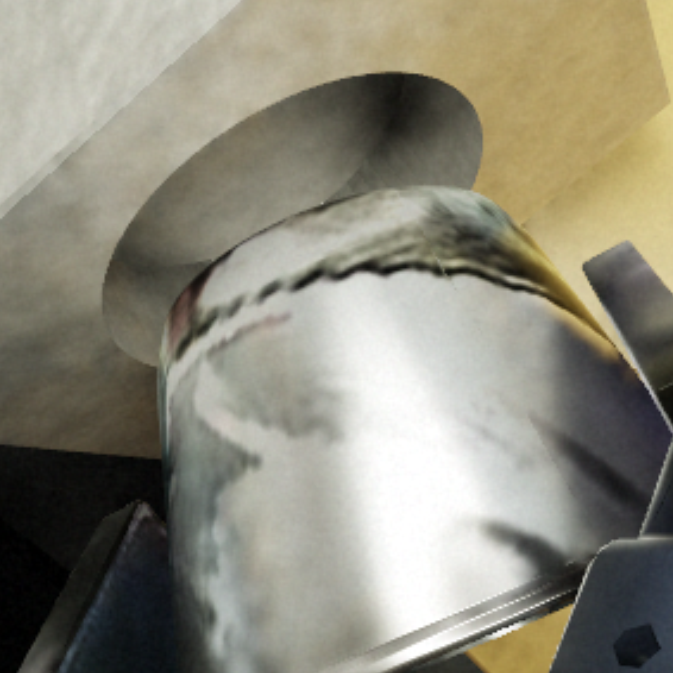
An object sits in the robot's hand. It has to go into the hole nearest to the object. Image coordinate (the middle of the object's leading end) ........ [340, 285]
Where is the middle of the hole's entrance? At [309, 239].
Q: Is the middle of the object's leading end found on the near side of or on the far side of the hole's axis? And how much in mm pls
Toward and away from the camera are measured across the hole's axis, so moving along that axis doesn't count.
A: 0.2 mm to the near side

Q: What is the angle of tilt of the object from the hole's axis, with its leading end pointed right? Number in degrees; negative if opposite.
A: 11.3

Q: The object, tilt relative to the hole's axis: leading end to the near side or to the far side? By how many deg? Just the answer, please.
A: 2.4° to the near side

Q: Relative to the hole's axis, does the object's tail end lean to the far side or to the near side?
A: far side

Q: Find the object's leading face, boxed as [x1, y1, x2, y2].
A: [161, 178, 502, 368]

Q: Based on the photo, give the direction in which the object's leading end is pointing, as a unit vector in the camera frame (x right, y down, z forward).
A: [-0.36, -0.83, 0.42]

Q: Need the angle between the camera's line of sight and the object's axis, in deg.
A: 65.7

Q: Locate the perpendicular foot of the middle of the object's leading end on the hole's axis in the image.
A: [340, 285]

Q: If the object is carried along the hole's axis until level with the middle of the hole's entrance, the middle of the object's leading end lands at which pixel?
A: [309, 238]

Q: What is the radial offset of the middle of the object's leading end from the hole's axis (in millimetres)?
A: 0.2
